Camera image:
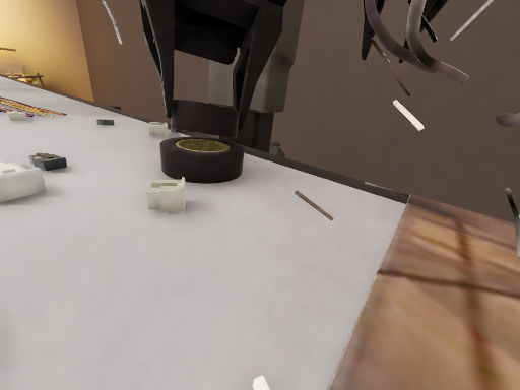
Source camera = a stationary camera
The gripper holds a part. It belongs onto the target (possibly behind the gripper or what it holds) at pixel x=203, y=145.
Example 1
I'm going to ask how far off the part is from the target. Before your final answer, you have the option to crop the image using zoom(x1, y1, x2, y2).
zoom(110, 40, 270, 200)
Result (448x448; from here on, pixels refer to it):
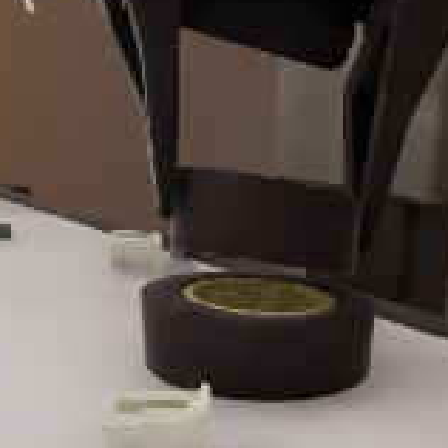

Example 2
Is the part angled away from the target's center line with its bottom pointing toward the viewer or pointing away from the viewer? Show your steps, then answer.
If it were straight, the part would be seen about 80° from end-on
It's seen about 90° from end-on
Its top leans 90 - 80 = 10° away from the viewer, so its bottom points toward the viewer
Final answer: toward

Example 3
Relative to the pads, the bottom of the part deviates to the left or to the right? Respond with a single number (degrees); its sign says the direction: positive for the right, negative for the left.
0

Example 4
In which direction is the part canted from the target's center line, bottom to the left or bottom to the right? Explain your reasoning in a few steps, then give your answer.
Bottom at [265, 262]
10 mm back along its center line: [268, 224]
If it were straight, that would be at [266, 224]
The difference has a component of 3.0 px to the right
At about 3.89 px/mm, that's 3.0 / 3.89 = 0.8 mm
Its top leans asin(0.8 / 10) = 5° that way, so its bottom points to the left
Final answer: left
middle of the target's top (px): [263, 294]
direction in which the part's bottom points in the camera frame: [-0.15, 0.96, 0.23]
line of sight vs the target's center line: 77°
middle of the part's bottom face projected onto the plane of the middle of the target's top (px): [265, 291]
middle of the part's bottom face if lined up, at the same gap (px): [263, 264]
